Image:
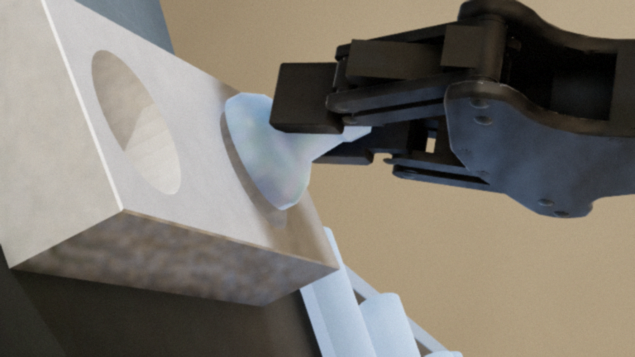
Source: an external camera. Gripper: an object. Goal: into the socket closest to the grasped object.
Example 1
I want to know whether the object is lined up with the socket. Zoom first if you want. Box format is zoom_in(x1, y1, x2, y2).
zoom_in(80, 60, 320, 300)
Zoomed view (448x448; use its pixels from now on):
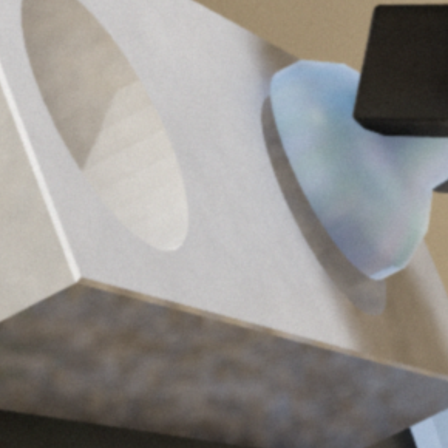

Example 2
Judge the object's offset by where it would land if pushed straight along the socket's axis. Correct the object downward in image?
Yes

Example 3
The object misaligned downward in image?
No

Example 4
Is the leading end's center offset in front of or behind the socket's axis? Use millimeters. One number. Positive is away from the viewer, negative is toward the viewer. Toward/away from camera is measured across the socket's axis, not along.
0.8

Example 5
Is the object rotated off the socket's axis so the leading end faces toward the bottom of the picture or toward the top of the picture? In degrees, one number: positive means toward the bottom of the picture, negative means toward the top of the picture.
0

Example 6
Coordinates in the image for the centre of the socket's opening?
[325, 205]

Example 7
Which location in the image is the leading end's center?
[330, 175]

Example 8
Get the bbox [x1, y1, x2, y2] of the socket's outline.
[261, 95, 386, 315]

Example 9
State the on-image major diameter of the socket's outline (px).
244

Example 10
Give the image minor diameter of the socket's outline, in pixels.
65

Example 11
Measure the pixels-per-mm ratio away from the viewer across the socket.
1.7

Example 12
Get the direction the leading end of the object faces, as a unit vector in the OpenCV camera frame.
[-0.87, 0.43, 0.23]

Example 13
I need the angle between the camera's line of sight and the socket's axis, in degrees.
75

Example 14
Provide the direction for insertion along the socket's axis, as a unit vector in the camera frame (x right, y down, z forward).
[-0.87, 0.43, 0.23]

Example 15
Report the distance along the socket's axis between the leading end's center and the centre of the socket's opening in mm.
2.7 mm

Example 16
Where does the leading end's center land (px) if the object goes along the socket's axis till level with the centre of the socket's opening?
[315, 182]

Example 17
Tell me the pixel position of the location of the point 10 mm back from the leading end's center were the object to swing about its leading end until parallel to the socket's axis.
[387, 146]

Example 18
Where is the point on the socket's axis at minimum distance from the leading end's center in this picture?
[340, 197]

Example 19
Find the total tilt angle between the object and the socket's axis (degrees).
0
